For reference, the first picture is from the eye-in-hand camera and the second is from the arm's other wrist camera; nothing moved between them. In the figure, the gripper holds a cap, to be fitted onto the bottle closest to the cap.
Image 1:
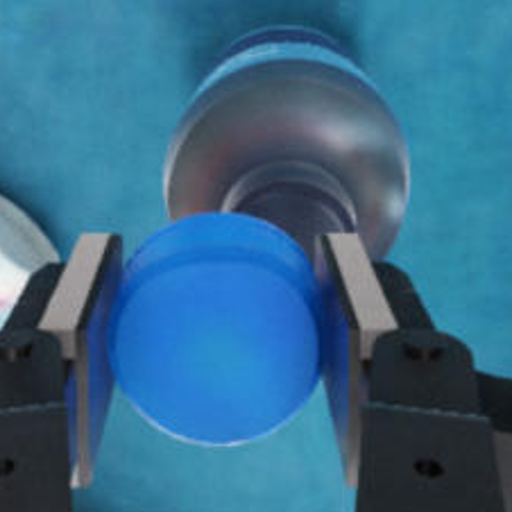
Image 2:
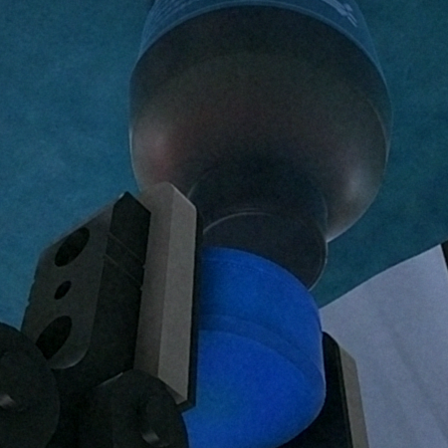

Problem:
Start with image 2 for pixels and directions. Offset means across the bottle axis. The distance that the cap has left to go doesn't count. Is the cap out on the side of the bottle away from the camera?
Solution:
No

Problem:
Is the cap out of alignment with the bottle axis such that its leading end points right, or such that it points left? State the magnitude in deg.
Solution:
2 deg left

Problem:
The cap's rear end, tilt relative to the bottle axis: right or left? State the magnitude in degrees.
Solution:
2 deg right

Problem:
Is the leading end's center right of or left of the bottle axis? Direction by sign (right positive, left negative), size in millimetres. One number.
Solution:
-7

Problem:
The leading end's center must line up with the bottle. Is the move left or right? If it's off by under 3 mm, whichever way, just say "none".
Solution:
Right

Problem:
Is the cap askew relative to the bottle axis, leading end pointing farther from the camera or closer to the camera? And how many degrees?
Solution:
3 deg closer

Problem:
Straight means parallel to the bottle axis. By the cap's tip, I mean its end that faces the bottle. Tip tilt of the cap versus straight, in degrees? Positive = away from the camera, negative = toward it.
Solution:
-3°
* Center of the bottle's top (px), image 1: (289, 251)
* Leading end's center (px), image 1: (218, 304)
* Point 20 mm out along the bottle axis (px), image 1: (293, 296)
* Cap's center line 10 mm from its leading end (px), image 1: (218, 333)
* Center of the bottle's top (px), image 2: (254, 262)
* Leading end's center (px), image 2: (214, 323)
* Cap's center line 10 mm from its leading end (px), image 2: (213, 374)
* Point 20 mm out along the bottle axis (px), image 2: (254, 339)
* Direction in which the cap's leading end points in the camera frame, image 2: [0.03, -0.66, 0.75]
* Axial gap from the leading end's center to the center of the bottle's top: 27 mm
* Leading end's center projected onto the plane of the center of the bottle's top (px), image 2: (219, 216)
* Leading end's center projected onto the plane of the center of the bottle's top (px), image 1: (225, 243)

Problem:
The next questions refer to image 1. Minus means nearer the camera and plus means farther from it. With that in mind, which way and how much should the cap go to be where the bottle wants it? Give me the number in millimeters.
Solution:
+1 mm

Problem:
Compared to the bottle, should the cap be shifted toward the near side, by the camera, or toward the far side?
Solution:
Toward the far side, 1 mm.
